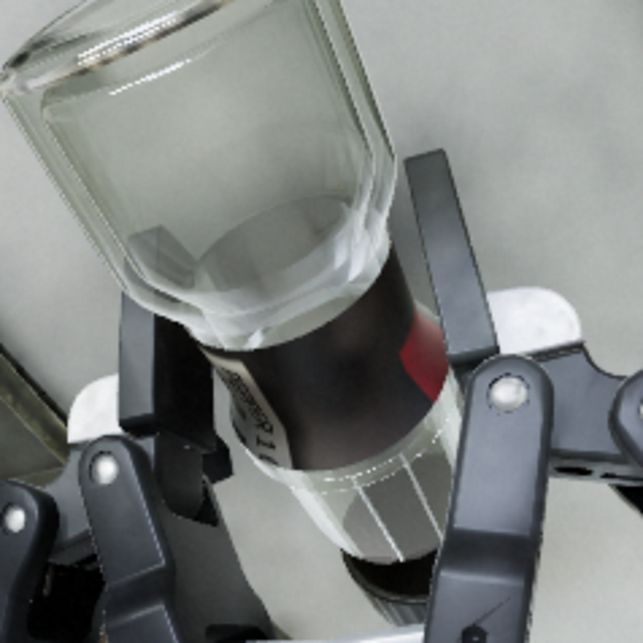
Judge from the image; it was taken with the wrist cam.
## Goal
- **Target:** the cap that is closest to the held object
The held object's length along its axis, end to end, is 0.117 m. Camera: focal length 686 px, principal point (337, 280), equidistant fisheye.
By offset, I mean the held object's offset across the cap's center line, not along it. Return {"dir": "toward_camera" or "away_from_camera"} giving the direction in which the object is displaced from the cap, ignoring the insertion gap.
{"dir": "away_from_camera"}

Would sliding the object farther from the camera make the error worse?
Yes

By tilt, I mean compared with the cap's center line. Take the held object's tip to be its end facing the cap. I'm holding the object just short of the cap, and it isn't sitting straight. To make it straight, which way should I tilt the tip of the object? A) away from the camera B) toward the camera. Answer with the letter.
B

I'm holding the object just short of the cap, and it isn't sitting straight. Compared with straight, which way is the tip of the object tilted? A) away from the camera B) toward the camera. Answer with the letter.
A

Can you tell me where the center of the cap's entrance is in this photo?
(424, 522)

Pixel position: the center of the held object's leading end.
(397, 492)

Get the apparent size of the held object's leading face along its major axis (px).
159

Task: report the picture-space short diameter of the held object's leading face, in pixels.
129

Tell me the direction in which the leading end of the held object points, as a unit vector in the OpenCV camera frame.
[0.33, 0.73, 0.60]

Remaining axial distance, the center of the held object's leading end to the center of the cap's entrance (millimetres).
12.9 mm

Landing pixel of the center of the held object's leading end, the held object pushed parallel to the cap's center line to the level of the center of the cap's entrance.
(412, 521)

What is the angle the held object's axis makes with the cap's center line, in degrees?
3
